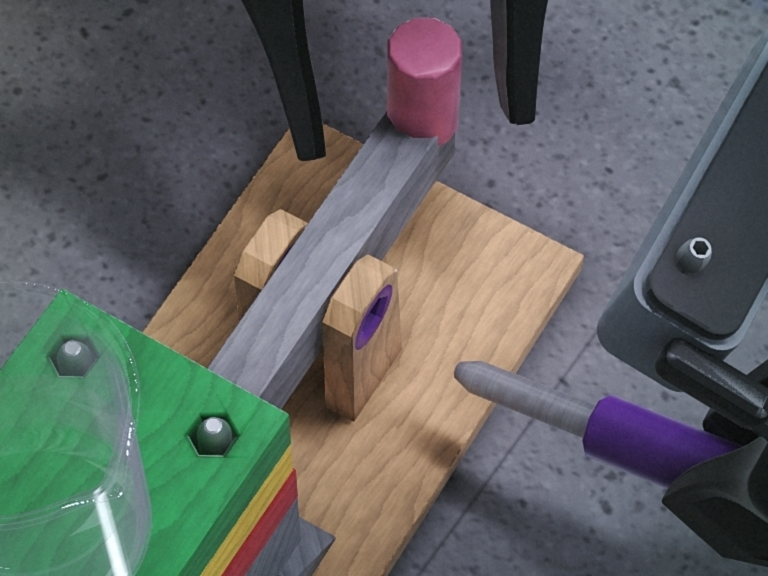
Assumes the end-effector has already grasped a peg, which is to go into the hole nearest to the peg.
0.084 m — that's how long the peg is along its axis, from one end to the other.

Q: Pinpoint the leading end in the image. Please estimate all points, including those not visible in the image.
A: (457, 369)

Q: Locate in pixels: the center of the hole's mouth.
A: (372, 316)

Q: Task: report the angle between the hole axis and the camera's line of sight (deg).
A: 76 deg

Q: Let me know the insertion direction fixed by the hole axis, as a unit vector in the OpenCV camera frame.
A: [-0.86, -0.45, 0.24]

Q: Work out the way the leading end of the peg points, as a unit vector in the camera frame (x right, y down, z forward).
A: [-0.86, -0.33, 0.39]

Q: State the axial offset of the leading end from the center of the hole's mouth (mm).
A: 21.7 mm

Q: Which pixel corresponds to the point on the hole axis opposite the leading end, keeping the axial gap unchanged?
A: (454, 359)

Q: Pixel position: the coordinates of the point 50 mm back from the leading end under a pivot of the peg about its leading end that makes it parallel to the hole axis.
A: (647, 470)

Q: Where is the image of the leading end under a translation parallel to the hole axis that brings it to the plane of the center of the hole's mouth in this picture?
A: (376, 326)

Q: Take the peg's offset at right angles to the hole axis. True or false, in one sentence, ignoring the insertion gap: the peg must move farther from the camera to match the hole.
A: False, it must not move farther from the camera.

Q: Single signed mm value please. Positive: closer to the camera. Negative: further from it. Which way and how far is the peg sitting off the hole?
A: -8.2

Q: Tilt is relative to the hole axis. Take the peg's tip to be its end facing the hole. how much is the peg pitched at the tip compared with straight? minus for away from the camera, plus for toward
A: -9°

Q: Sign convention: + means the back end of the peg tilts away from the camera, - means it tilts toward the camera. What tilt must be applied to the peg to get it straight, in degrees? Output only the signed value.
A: +9

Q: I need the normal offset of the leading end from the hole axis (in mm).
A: 8.3 mm

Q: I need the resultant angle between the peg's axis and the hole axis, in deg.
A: 11 deg
